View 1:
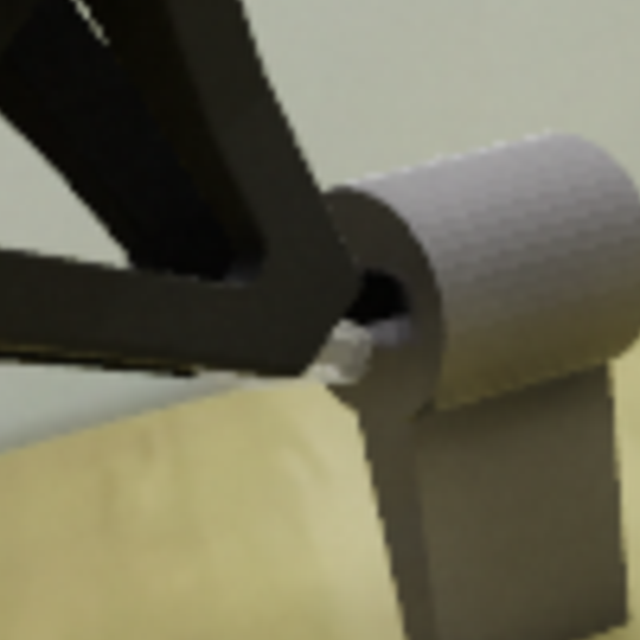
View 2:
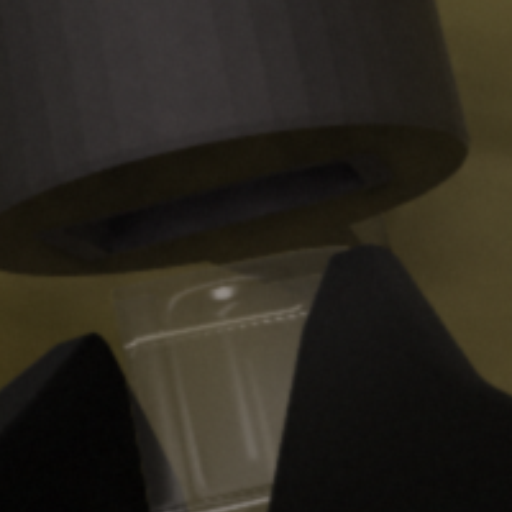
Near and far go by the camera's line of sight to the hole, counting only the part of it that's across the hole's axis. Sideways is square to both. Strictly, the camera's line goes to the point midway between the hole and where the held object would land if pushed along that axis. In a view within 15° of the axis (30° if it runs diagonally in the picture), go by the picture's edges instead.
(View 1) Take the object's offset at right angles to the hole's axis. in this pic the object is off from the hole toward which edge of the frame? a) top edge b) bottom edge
b

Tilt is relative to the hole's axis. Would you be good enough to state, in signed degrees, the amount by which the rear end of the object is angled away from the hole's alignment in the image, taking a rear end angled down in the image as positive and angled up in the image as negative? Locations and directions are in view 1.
-14°

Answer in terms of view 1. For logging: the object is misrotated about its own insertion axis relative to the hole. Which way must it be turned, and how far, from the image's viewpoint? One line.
counterclockwise 14 degrees

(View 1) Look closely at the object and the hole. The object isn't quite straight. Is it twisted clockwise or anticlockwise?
clockwise

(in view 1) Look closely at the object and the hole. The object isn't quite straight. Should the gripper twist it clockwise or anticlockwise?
anticlockwise

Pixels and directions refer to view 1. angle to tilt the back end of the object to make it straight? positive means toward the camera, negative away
-8°

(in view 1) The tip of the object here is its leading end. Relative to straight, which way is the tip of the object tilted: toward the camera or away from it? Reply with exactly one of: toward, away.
away

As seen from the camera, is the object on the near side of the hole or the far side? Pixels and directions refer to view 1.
far
